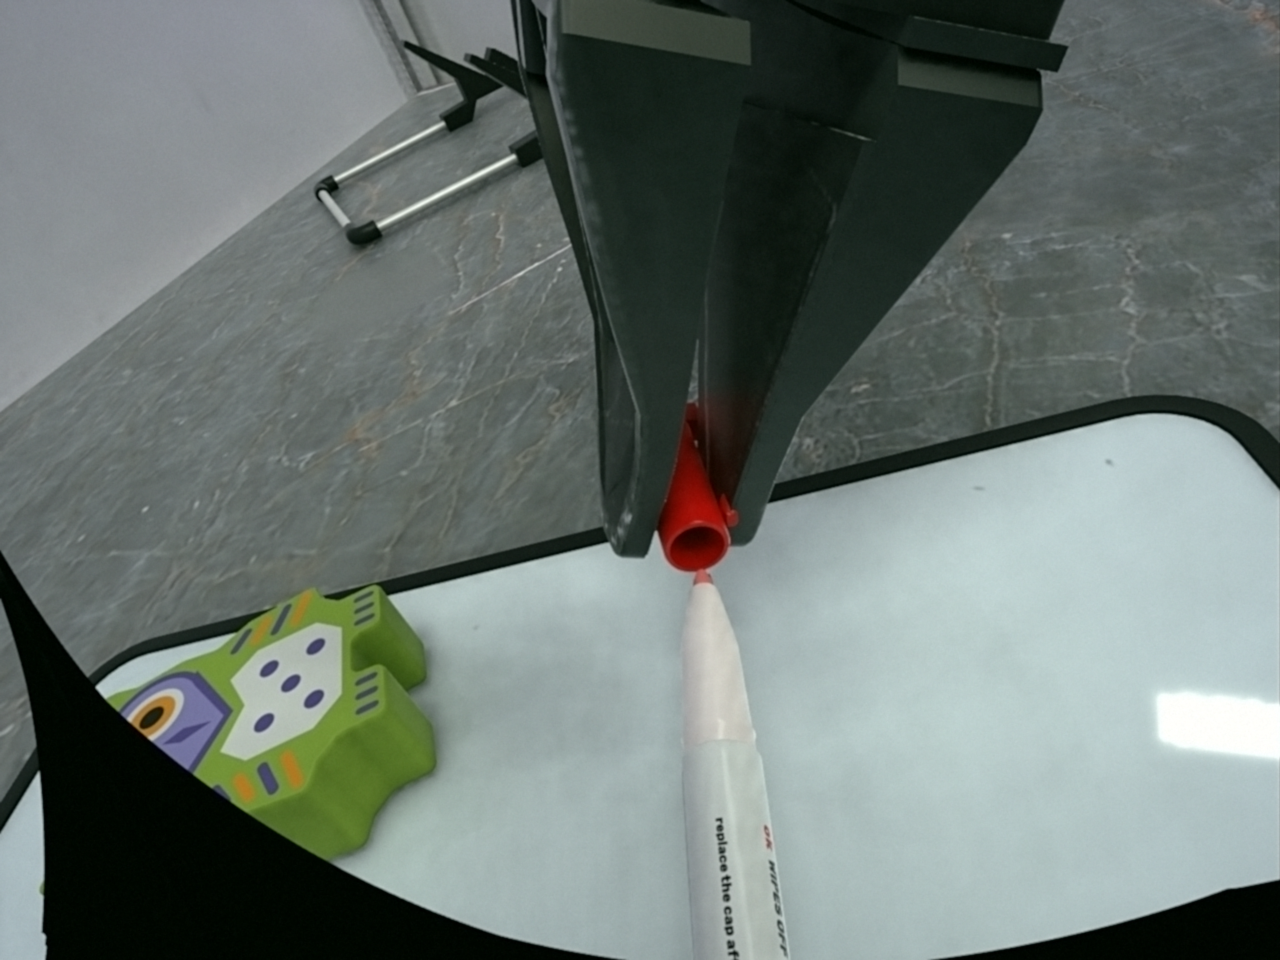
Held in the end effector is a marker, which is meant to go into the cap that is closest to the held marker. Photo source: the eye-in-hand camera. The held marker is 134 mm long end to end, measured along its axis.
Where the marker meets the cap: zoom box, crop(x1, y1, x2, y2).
crop(570, 470, 850, 750)
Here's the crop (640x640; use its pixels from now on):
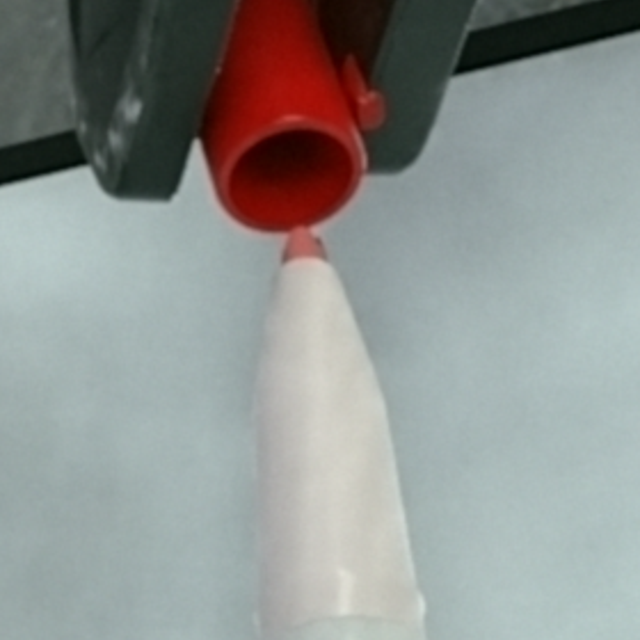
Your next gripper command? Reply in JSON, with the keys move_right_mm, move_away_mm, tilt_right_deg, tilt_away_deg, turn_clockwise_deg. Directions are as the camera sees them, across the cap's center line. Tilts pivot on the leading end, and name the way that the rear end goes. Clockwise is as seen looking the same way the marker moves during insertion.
{"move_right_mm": 0.5, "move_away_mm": -1.9, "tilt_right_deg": 9, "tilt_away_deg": -1, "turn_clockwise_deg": 0}
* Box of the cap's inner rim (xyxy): [227, 128, 354, 226]
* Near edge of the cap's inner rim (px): (275, 132)
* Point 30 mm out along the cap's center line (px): (407, 529)
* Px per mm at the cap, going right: 14.7
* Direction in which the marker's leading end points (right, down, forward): [-0.02, -0.64, 0.77]
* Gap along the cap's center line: 3.3 mm
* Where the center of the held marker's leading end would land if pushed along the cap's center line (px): (290, 198)
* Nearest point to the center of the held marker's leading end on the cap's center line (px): (301, 211)
